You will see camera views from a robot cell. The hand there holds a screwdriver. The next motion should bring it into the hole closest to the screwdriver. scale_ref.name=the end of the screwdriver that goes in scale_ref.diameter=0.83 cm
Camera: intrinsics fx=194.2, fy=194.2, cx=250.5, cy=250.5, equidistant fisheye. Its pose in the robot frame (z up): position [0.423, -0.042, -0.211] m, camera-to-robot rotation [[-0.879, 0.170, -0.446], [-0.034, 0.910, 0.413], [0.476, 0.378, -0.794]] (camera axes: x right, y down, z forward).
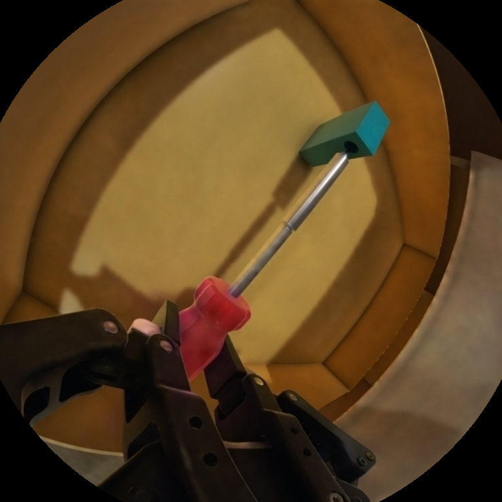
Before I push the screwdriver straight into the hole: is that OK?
No. Swing the screwdriver's back end 4° right, pivoting on its leading end. Then push it straight in.

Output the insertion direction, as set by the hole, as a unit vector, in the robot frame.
[-0.63, -0.77, 0.00]

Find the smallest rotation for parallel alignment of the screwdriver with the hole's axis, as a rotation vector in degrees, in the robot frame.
[2, -2, 3]

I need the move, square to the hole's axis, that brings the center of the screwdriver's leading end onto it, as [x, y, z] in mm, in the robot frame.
[-0.1, 0.1, 0.4]
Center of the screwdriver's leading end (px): (348, 150)
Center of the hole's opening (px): (351, 147)
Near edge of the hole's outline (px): (353, 142)
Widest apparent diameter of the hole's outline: 17 px
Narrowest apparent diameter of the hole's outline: 10 px
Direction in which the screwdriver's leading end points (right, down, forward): [0.64, -0.77, -0.04]
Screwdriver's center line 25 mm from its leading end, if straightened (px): (327, 182)
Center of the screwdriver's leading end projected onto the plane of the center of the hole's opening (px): (350, 147)
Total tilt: 4°
